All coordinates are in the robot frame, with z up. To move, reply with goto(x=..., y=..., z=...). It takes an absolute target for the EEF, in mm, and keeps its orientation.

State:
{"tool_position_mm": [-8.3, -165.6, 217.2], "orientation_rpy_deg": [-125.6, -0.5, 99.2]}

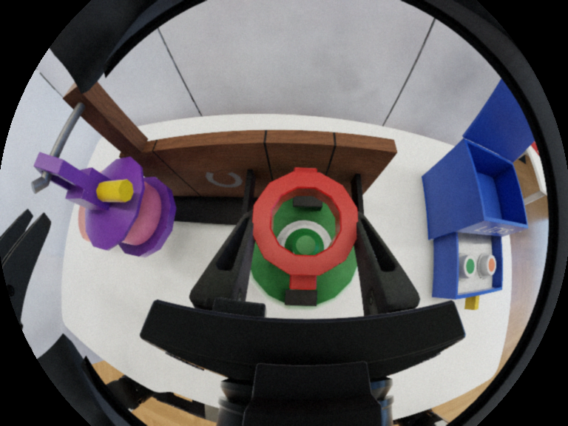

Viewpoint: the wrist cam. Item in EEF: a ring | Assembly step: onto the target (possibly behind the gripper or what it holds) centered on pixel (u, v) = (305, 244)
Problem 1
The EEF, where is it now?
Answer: [-8.3, -165.6, 217.2]
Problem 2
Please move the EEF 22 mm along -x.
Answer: goto(x=-30.3, y=-165.6, z=217.2)
